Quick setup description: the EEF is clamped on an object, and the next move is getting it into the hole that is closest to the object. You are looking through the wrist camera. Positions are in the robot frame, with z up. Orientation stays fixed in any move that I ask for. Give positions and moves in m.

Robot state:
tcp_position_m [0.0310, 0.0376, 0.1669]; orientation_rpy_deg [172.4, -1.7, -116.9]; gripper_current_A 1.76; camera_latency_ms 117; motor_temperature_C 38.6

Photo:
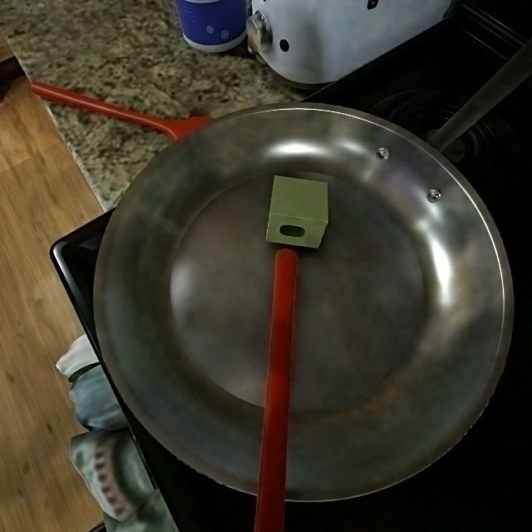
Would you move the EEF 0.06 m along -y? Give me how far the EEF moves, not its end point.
[0.0000, -0.0600, 0.0000]
